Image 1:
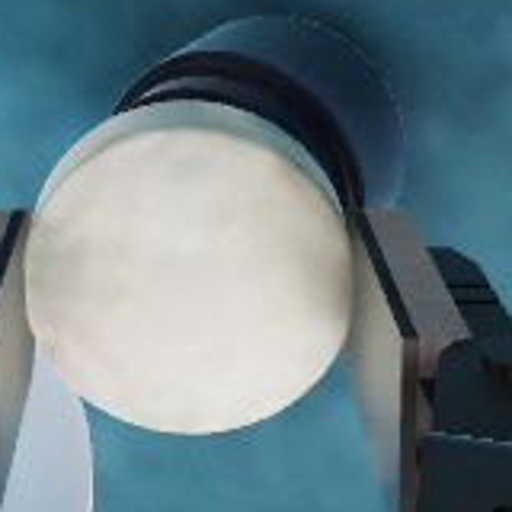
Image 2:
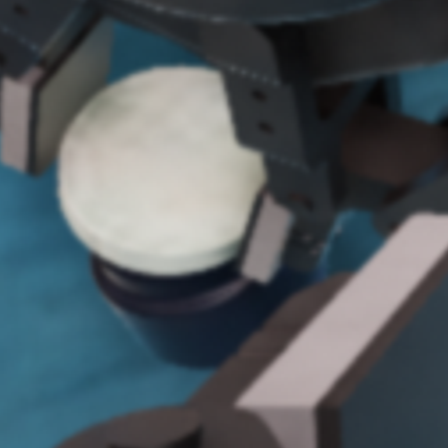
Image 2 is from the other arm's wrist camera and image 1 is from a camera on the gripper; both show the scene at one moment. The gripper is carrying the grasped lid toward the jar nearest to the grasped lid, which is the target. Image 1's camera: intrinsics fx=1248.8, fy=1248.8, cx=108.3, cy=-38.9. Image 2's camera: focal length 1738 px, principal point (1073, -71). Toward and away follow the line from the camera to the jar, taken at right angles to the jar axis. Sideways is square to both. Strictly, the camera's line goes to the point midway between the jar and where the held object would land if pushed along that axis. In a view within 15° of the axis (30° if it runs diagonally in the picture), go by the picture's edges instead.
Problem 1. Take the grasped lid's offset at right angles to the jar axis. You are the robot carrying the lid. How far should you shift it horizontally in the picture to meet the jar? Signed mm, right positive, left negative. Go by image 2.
-1.9 mm
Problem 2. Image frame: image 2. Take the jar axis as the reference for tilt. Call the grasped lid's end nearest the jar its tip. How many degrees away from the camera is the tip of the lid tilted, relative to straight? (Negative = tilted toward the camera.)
21°
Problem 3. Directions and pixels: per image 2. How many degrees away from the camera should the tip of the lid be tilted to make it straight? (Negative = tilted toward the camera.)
-21°
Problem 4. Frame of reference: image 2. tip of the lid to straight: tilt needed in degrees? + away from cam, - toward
-21°
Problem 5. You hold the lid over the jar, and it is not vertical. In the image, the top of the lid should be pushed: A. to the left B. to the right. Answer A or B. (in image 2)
A
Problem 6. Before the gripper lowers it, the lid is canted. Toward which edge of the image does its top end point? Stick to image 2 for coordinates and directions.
Right
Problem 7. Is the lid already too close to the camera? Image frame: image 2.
Yes
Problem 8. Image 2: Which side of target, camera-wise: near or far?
Near.
